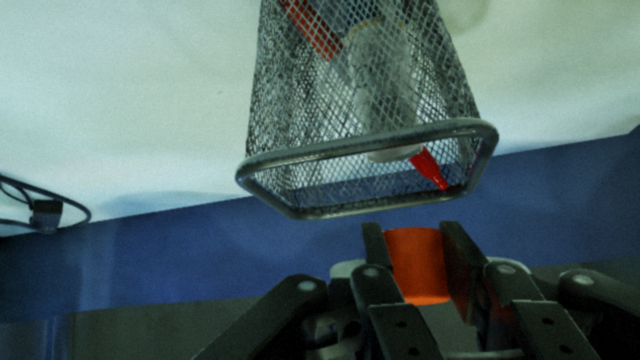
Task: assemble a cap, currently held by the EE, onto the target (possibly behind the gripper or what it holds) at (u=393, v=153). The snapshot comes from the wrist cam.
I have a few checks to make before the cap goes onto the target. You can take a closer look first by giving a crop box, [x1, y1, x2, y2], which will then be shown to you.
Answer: [290, 110, 510, 330]
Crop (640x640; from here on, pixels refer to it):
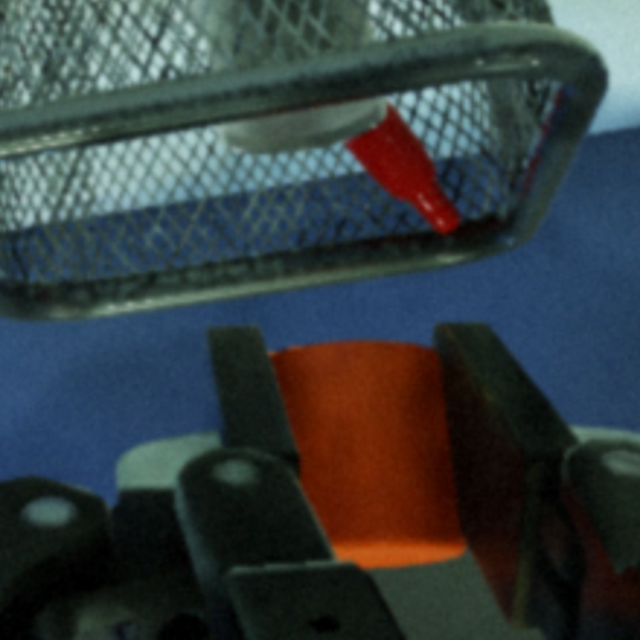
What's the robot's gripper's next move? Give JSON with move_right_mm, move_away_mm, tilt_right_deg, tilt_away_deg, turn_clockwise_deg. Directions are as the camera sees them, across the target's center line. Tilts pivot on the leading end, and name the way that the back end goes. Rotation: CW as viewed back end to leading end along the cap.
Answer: {"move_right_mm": 0.0, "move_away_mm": -3.8, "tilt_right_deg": 3, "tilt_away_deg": 5, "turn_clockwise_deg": 0}
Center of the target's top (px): (301, 126)
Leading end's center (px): (340, 366)
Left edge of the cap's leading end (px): (239, 374)
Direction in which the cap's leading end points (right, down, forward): [-0.02, -0.93, 0.37]
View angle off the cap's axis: 76°
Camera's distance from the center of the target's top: 17.9 cm
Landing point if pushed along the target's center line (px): (303, 135)
